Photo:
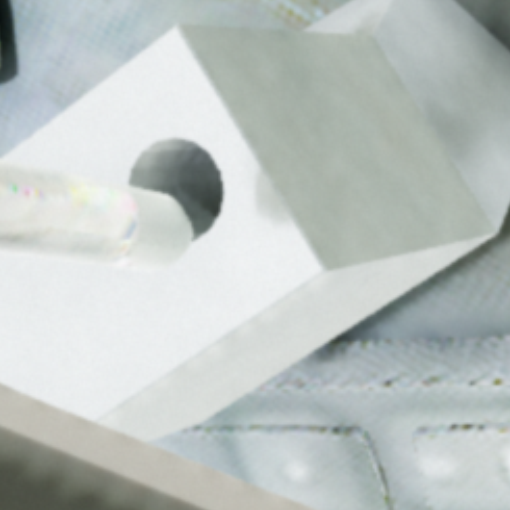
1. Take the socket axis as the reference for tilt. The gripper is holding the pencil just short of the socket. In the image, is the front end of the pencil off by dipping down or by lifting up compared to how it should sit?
down

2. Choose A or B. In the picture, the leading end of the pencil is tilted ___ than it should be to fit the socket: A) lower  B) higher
A

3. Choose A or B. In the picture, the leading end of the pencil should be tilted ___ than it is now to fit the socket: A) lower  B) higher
B

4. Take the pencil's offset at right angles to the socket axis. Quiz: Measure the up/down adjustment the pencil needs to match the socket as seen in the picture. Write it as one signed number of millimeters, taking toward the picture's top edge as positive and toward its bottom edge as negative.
+3.8 mm

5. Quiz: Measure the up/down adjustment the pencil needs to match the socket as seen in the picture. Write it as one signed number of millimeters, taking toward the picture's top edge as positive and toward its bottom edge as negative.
+3.8 mm

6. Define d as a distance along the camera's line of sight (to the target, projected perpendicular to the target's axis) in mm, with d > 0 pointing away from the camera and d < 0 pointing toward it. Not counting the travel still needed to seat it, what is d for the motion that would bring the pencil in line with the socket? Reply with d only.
12.0

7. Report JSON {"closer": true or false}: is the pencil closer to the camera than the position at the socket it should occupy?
{"closer": true}

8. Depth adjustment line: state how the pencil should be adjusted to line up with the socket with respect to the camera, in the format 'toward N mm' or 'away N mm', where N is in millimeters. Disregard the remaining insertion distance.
away 12.0 mm

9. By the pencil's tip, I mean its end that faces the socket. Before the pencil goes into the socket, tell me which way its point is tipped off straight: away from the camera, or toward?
Away

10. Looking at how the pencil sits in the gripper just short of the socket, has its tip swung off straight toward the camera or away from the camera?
Its tip has swung 2.6° away from the camera.

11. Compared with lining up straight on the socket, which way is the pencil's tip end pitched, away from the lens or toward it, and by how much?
Away from the lens, 2.6°
